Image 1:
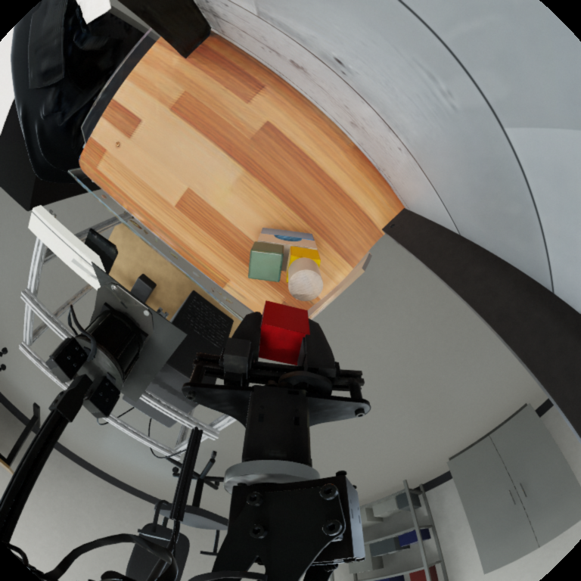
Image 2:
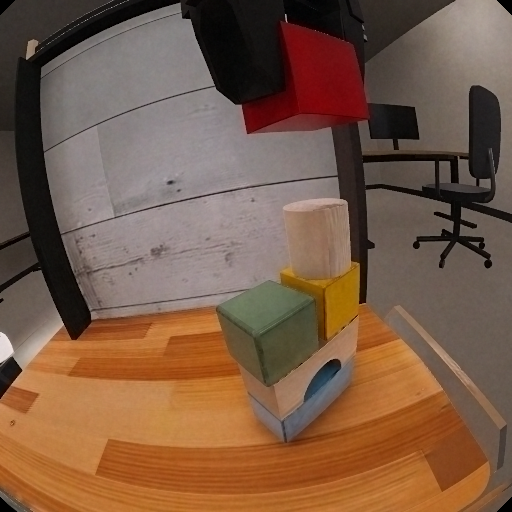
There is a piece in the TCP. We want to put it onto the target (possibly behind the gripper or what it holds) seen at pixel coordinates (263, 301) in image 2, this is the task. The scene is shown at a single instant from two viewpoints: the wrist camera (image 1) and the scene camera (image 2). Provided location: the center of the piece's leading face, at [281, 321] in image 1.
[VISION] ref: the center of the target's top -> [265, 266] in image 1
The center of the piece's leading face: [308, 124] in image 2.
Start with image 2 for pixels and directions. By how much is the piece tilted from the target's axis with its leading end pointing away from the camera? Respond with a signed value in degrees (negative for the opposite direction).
1
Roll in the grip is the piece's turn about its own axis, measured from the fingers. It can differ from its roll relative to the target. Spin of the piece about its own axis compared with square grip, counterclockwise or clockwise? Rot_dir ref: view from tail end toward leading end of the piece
Clockwise
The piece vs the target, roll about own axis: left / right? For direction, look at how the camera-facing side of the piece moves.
Left
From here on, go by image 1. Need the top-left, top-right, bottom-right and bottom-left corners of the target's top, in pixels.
[250, 250], [283, 254], [279, 282], [247, 278]
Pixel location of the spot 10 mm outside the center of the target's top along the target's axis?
[264, 271]
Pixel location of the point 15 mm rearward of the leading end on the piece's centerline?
[281, 333]
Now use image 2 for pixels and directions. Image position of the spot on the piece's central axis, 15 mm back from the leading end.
[300, 82]
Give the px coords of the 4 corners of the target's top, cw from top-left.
[213, 304], [269, 277], [317, 295], [255, 335]
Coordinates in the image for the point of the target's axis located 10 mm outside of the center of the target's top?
[259, 278]
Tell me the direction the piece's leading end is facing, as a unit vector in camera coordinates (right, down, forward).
[0.17, 0.92, 0.35]
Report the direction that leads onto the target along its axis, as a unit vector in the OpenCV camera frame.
[0.16, 0.93, 0.34]
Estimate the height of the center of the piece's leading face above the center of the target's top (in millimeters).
61.7
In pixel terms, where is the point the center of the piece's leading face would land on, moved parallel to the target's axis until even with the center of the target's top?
[325, 292]
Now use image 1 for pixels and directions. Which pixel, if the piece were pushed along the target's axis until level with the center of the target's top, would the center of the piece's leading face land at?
[283, 284]
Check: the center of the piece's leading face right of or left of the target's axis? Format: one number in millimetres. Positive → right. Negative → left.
18.3
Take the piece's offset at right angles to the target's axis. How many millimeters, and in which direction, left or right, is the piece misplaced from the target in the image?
18.3 mm, right
